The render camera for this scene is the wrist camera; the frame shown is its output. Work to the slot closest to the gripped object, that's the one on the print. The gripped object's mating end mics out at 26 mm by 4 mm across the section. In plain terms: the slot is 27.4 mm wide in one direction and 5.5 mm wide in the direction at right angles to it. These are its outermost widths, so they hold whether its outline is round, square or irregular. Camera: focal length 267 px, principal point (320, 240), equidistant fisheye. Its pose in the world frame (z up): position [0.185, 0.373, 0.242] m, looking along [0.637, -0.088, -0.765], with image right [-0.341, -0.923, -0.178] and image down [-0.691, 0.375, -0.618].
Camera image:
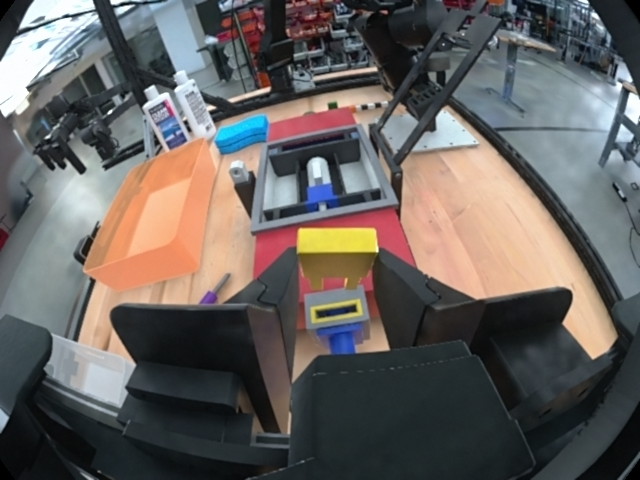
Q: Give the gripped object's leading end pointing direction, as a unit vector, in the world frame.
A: [0.23, 0.08, -0.97]
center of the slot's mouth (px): (336, 311)

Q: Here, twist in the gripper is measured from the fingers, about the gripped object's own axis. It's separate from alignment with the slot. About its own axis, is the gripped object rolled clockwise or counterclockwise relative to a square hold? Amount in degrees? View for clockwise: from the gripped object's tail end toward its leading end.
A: clockwise, 2.0 degrees
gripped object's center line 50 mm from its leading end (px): (336, 252)

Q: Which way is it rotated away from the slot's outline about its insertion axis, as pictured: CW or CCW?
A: CW

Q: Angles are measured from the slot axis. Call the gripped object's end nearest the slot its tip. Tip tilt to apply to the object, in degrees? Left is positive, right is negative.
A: -5.9°

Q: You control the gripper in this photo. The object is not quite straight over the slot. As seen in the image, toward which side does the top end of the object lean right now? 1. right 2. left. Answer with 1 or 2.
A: 1
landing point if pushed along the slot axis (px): (339, 308)

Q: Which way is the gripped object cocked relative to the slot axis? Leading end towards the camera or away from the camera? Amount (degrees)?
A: away, 12.9 degrees

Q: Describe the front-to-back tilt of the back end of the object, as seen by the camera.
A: Leaning toward the camera

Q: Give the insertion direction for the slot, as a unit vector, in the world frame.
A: [0.00, 0.00, -1.00]
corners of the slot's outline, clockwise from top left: (314, 310), (356, 303), (358, 312), (315, 319)
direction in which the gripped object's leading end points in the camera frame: [0.02, 0.47, 0.88]

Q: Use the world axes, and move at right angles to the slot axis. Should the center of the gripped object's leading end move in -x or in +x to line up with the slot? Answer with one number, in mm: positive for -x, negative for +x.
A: 1.0
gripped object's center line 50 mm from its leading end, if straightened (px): (317, 234)
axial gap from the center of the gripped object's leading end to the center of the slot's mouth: 28.0 mm
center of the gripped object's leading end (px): (333, 288)
